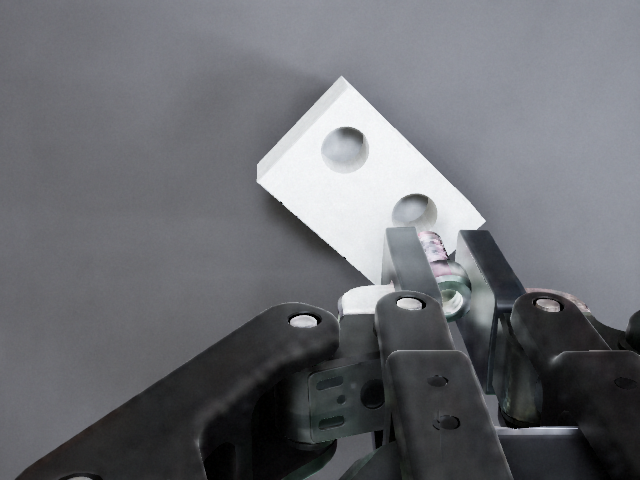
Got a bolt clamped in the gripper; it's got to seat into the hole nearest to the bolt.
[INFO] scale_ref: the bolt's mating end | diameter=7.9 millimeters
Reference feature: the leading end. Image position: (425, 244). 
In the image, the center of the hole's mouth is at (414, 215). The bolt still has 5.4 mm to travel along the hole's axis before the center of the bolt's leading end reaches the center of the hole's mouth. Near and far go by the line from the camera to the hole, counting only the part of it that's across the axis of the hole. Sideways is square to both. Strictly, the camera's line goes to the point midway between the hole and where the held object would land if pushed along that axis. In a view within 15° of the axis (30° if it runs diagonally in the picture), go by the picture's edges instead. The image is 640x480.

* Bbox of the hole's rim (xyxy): [391, 193, 437, 237]
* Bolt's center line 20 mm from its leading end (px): (443, 292)
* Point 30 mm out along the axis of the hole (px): (443, 265)
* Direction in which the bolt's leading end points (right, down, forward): [-0.06, -0.52, 0.85]
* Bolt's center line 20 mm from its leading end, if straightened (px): (445, 280)
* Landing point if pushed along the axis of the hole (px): (421, 236)

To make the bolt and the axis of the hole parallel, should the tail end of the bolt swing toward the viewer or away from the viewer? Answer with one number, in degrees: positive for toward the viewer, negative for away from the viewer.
7

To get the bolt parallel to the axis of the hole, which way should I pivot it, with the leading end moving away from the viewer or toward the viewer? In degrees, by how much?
Away, 7°

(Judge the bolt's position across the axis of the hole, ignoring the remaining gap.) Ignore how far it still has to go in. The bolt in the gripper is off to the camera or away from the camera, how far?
Away from the camera, 5.9 mm.

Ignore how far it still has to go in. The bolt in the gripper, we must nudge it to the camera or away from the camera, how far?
To the camera, 5.9 mm.
